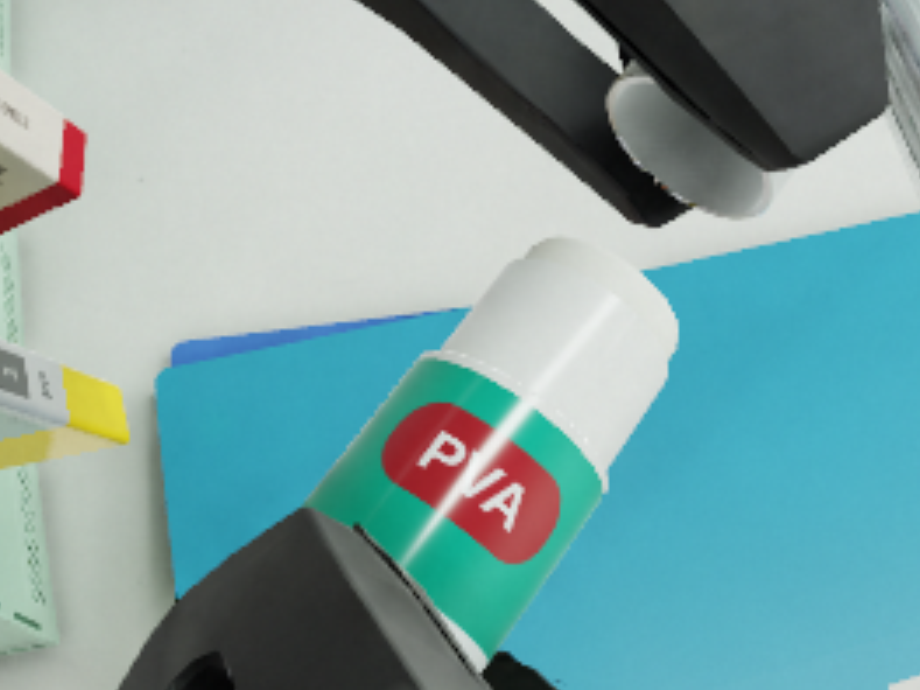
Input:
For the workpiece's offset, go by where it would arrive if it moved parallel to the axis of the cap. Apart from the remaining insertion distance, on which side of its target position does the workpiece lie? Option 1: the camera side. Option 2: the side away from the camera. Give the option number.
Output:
1

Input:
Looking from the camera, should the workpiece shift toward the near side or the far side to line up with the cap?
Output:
Far side

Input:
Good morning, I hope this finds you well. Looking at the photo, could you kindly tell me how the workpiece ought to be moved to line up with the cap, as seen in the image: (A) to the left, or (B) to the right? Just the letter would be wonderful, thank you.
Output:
A

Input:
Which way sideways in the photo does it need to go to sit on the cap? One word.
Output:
left

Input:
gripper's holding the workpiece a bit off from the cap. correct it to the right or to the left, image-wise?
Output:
to the left

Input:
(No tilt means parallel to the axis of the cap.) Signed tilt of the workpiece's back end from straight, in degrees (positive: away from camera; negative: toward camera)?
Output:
-5°

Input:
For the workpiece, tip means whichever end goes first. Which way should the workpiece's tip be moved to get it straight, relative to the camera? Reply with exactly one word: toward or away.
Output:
toward

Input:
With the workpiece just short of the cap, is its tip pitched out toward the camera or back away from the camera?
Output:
Back away from the camera

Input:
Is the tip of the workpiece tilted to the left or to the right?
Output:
The tip is tilted to the left.

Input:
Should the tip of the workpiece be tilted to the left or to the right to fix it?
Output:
The tip should be tilted to the right.
